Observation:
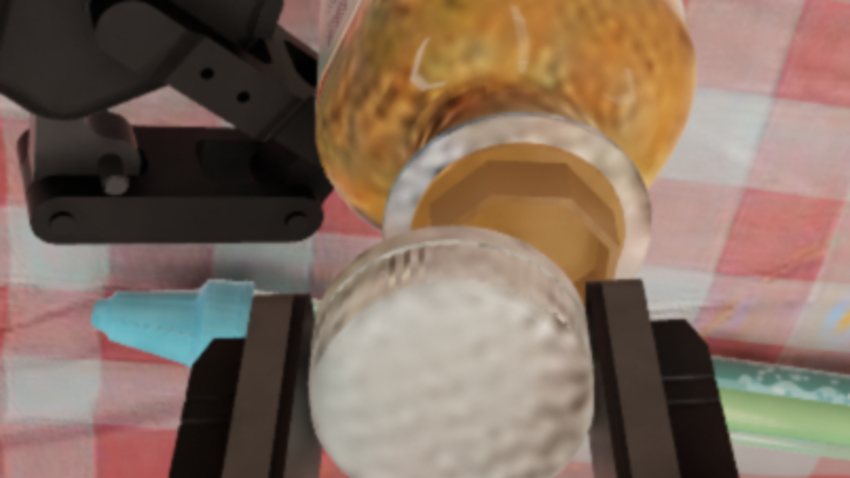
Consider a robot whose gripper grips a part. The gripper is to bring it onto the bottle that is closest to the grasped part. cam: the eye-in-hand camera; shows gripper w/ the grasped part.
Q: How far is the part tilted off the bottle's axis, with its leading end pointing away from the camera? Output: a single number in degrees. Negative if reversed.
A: 5
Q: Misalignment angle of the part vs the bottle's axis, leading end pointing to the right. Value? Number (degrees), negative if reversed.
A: 1
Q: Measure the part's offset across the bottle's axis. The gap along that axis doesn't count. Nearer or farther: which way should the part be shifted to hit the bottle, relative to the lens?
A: Farther
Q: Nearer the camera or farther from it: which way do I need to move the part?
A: Farther from it.
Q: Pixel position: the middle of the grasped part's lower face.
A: (451, 344)
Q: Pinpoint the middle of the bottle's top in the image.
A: (522, 275)
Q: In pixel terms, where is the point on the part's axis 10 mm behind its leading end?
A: (452, 390)
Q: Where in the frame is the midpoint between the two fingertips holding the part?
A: (451, 372)
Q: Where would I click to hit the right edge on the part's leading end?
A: (590, 334)
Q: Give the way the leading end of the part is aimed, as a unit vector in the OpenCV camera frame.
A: [-0.01, -0.56, 0.83]
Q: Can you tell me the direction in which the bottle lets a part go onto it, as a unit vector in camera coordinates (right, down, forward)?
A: [-0.03, -0.63, 0.78]
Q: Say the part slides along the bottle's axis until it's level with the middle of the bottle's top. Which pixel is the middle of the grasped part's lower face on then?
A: (445, 210)
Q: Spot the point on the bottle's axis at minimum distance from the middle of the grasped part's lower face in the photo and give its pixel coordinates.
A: (537, 412)
